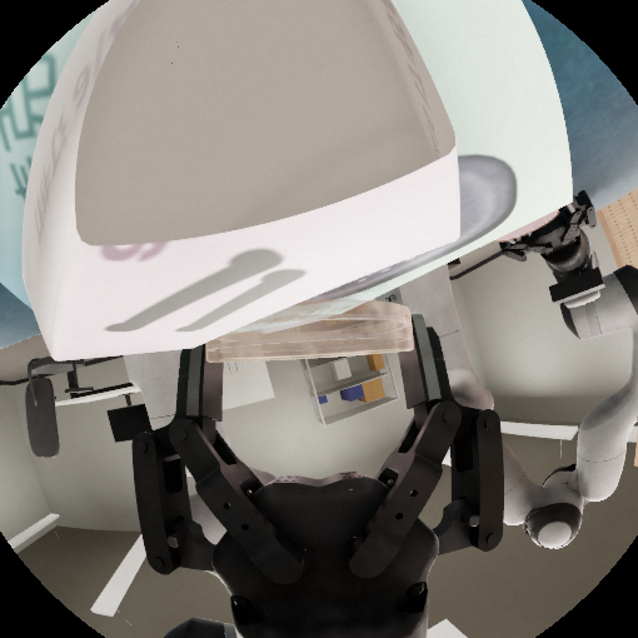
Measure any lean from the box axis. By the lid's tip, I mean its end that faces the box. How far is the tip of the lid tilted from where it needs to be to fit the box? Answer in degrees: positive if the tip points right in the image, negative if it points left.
+12°

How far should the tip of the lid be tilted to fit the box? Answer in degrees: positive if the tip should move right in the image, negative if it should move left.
-12°

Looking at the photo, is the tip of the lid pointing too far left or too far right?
It's pointing too far right.

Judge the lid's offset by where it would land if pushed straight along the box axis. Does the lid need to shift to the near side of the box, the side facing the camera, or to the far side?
near

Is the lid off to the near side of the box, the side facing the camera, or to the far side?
far
